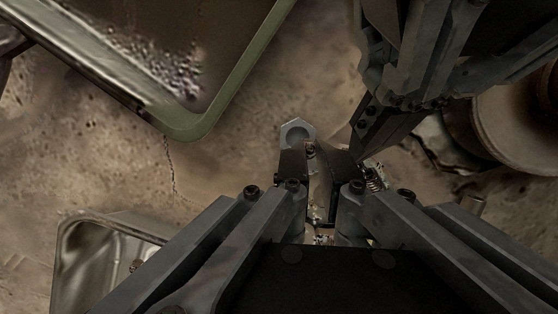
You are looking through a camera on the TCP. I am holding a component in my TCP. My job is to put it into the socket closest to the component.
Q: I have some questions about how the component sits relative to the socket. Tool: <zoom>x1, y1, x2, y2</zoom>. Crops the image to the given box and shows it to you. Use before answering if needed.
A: <zoom>250, 90, 350, 190</zoom>
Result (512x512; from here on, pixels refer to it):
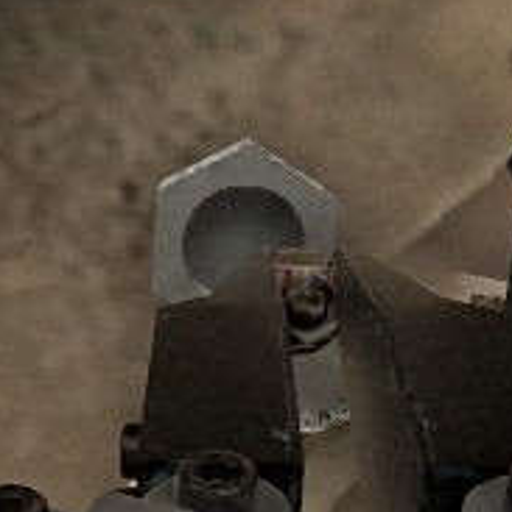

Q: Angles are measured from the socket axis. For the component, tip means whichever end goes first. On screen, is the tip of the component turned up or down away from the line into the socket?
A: down

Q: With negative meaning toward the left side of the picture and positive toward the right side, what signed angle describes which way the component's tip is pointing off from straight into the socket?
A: -4°

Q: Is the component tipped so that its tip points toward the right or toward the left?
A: Its tip points toward the left.

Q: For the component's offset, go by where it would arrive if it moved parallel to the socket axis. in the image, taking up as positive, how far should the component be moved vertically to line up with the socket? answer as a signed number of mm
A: +4.7 mm

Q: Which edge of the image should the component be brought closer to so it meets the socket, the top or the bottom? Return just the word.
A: top

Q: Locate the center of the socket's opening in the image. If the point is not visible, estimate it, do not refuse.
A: [243, 247]

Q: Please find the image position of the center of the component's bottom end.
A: [293, 302]

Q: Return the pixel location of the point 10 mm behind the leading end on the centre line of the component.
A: [305, 308]

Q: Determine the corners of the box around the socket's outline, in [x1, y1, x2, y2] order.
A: [181, 185, 306, 308]

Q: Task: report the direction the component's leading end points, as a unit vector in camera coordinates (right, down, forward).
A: [-0.02, -0.12, 0.99]

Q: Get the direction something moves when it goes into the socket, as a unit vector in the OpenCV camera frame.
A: [0.06, -0.23, 0.97]

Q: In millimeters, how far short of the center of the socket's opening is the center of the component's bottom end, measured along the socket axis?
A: Unclear when looking along the axis: probably 17 to 34 mm. A side view would settle it.

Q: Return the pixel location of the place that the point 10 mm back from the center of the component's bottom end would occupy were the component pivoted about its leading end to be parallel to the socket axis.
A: [299, 318]

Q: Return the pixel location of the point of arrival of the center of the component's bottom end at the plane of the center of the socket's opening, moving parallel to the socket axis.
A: [283, 278]
